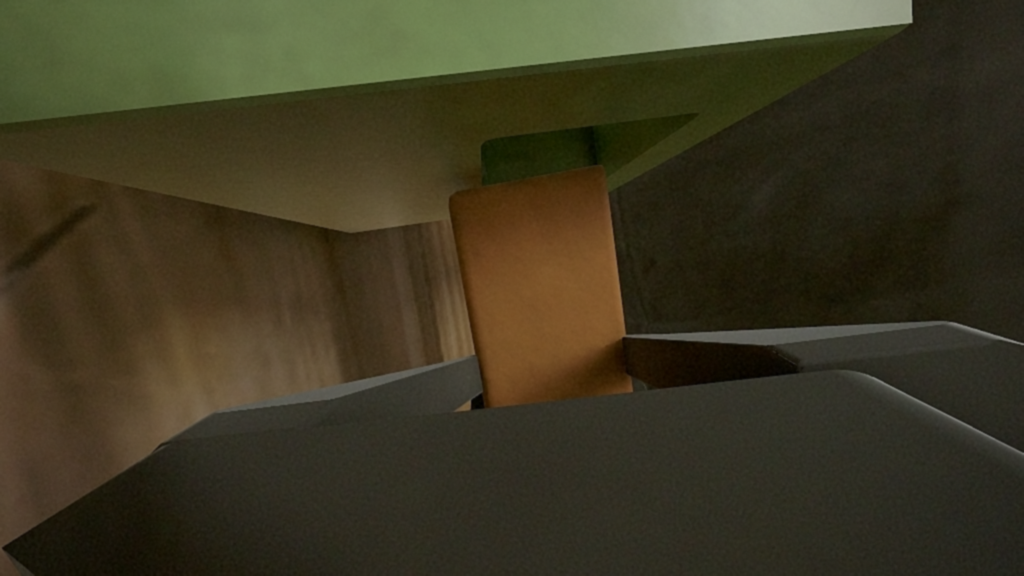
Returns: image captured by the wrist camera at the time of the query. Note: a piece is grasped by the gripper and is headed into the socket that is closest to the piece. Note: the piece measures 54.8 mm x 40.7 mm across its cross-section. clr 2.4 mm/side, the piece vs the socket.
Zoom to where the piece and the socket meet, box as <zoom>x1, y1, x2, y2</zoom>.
<zoom>330, 10, 890, 570</zoom>
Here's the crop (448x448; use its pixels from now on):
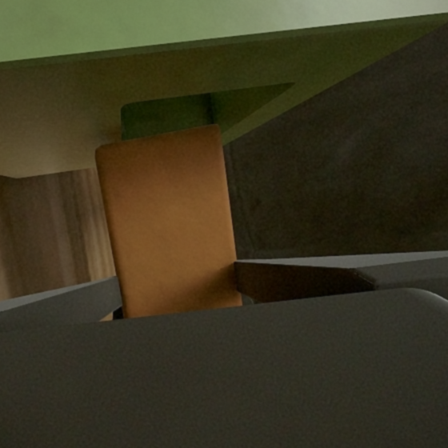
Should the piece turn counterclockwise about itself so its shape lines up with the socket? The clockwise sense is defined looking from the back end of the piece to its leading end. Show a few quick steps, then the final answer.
Across its leading end, its midline runs from (110, 154) to (207, 137)
Matched to the socket, that would run from (109, 153) to (205, 139)
So it's rolled about 10° counterclockwise
Answer: no
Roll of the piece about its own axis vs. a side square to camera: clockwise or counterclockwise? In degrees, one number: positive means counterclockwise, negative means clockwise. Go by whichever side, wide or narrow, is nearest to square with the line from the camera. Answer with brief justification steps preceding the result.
Across its leading end, its midline runs from (110, 154) to (207, 137)
Square to the camera, that would run from (110, 154) to (206, 137)
So it's rolled about 1° counterclockwise
Answer: +1
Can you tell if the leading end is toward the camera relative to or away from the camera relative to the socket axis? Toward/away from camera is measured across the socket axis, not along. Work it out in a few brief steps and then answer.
Leading end at (158, 146), socket at (184, 126)
Gap along the axis ≈ 3.1 mm
Pushed straight in, it lands at (156, 138)
Its miss has a component of 6.9 px away from the camera
Scale that way ≈ 0.59 px/mm
Offset = 6.9 / 0.59 = 11.7 mm
Answer: away
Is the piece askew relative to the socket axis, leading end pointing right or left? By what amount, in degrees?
0°
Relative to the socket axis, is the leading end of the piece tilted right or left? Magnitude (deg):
0°
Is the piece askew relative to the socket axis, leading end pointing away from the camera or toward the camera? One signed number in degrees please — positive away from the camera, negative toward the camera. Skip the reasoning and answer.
-1
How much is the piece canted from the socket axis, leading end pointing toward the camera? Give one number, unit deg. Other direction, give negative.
+1
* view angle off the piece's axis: 81°
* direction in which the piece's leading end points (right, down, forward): [-0.16, -0.98, -0.12]
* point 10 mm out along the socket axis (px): (188, 154)
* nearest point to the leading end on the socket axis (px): (185, 135)
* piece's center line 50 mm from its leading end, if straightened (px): (175, 264)
